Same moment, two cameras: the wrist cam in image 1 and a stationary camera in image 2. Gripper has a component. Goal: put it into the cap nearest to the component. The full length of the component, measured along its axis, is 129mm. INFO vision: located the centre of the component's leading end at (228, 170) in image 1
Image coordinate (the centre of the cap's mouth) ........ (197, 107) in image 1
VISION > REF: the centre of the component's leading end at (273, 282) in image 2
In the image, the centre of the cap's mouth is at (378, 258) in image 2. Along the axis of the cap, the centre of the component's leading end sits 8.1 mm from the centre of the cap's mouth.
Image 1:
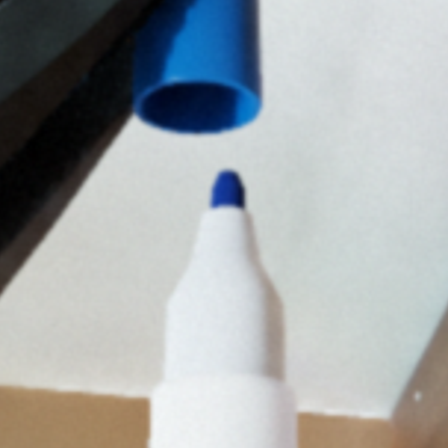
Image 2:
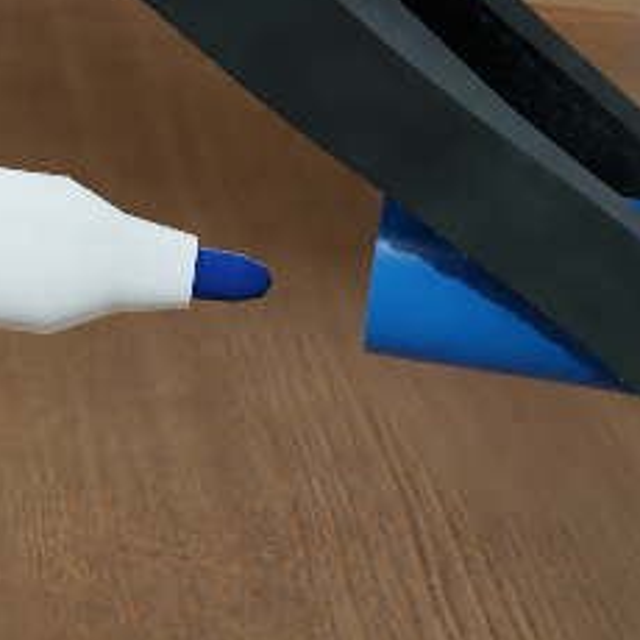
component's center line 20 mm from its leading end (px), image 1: (225, 328)
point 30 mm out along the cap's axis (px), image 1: (196, 352)
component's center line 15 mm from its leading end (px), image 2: (89, 259)
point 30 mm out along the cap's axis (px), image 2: (14, 201)
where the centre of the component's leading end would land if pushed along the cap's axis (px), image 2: (372, 298)
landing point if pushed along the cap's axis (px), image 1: (228, 108)
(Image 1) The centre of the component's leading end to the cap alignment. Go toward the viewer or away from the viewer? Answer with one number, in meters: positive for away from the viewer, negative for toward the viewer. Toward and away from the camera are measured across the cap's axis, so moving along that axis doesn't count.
-0.0003
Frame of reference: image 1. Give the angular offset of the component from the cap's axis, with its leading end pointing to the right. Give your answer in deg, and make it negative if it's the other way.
1
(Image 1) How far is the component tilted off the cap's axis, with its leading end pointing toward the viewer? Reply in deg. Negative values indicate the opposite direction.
-8
